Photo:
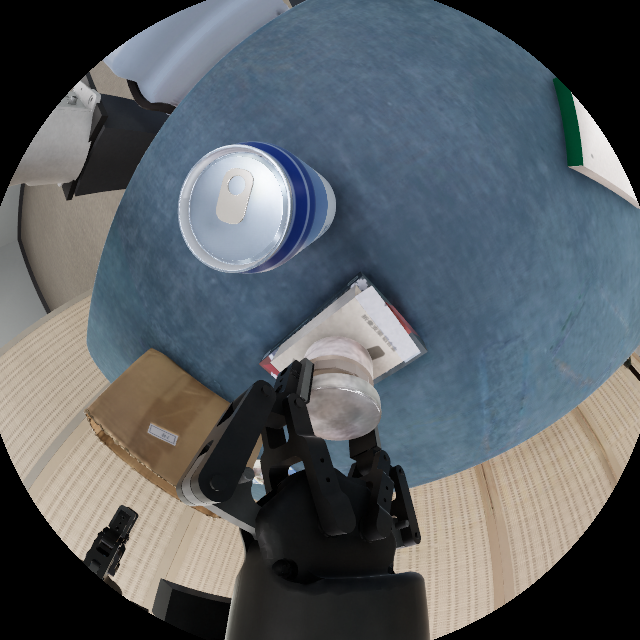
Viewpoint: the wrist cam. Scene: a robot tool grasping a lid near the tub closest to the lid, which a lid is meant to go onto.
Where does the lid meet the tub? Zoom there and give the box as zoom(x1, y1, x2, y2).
zoom(250, 340, 390, 480)
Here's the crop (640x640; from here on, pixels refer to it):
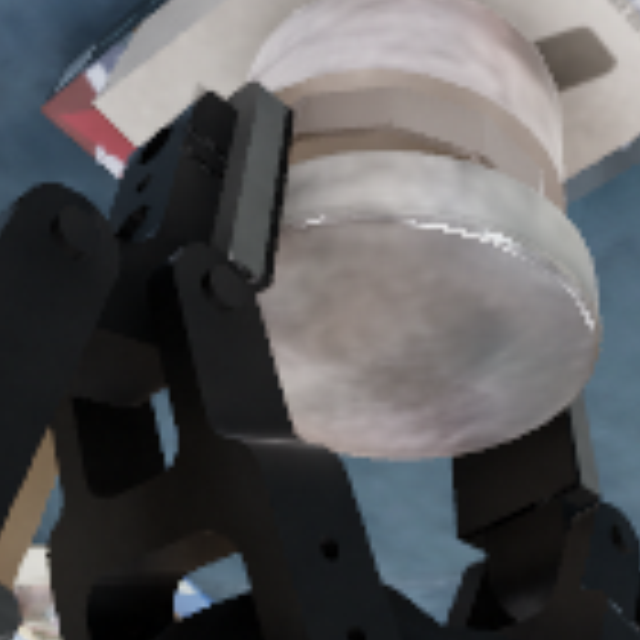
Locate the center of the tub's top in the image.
[379, 257]
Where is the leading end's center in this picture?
[394, 289]
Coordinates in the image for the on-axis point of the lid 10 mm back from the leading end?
[390, 343]
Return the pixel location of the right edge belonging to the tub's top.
[548, 281]
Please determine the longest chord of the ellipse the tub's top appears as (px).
341 px
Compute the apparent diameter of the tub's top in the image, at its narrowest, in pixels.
231 px
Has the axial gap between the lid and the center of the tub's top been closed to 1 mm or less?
No
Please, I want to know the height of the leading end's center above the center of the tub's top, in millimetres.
7.0 mm
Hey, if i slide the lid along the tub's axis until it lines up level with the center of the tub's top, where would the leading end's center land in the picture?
[399, 256]
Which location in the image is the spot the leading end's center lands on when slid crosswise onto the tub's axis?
[373, 291]
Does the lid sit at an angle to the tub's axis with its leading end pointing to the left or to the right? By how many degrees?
Left, 4°
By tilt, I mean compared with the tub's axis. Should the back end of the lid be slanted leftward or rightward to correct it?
It should be slanted leftward.
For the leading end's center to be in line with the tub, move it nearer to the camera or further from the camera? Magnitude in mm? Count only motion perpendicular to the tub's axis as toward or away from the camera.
Further, 1.0 mm
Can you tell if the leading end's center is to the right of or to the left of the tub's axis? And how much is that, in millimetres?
Right, 3.1 mm
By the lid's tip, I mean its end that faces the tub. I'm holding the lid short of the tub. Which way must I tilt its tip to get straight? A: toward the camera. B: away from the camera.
B
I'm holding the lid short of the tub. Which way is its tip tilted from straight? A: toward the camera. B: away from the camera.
A
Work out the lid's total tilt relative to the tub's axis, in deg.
4°
